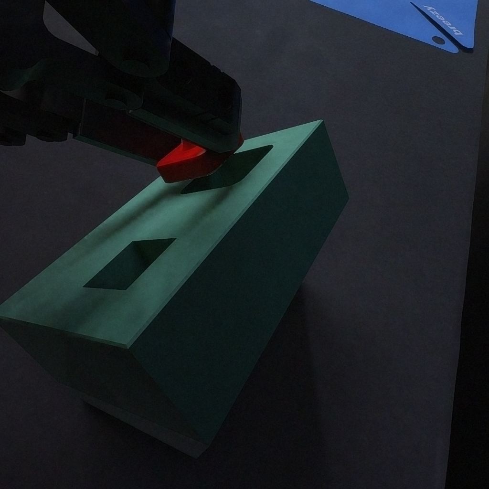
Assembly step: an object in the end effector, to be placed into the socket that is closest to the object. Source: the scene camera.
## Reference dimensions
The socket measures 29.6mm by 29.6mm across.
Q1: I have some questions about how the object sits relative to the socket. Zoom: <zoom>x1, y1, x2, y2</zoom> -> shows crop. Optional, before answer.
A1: <zoom>100, 90, 350, 340</zoom>
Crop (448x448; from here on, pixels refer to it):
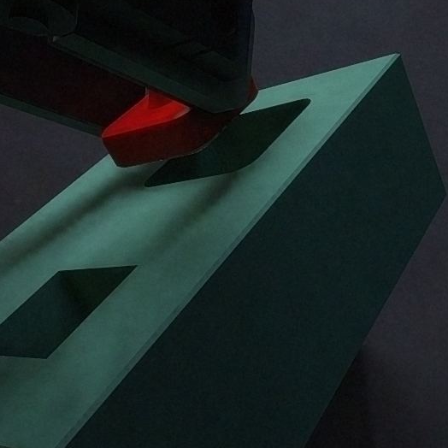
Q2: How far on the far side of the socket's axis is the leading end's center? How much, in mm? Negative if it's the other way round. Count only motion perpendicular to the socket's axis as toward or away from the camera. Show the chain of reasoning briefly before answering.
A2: Leading end at (189, 131), socket at (227, 142)
Gap along the axis ≈ 4.6 mm
Pushed straight in, it lands at (199, 151)
Its miss has a component of 4.8 px farther from the camera
Scale that way ≈ 1.36 px/mm
Offset = 4.8 / 1.36 = 3.5 mm
Answer: 3.5
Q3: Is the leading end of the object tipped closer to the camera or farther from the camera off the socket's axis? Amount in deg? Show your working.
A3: Leading end at (189, 131)
10 mm back along its center line: (165, 87)
If it were straight, that would be at (166, 86)
The difference has a component of 0.1 px closer to the camera
At about 0.92 px/mm, that's 0.1 / 0.92 = 0.1 mm
Its back end leans asin(0.1 / 10) = 1° that way, so its leading end points farther from the camera
Answer: farther, 1 degree
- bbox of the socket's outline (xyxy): [135, 94, 318, 189]
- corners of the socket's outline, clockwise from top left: (135, 189), (211, 121), (318, 94), (247, 169)
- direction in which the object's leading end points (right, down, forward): [0.41, 0.78, 0.47]
